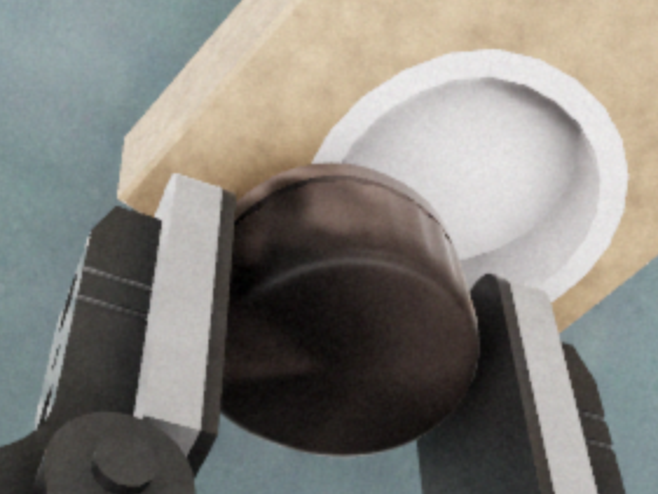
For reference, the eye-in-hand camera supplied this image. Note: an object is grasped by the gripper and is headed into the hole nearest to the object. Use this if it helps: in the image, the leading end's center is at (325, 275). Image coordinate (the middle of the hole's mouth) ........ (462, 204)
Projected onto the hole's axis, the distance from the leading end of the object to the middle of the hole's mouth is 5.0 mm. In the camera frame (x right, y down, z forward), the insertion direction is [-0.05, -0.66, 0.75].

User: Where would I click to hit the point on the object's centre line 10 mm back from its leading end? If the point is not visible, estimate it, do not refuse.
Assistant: (332, 328)

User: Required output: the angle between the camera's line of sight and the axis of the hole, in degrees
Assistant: 36

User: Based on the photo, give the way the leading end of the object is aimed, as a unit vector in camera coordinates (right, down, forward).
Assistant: [-0.06, -0.64, 0.77]

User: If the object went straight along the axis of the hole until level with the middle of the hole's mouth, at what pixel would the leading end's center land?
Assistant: (323, 250)

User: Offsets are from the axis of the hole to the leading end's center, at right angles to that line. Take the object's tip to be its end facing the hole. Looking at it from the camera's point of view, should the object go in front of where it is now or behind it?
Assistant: front

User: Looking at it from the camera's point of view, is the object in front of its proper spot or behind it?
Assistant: behind

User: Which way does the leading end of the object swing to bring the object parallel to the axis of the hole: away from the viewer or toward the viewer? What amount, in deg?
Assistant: 1° toward

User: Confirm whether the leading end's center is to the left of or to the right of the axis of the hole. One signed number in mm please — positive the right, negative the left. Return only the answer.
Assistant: -17.2

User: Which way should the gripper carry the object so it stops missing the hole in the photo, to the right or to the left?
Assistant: It should carry it to the right.

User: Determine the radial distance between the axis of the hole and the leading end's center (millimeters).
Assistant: 17.5
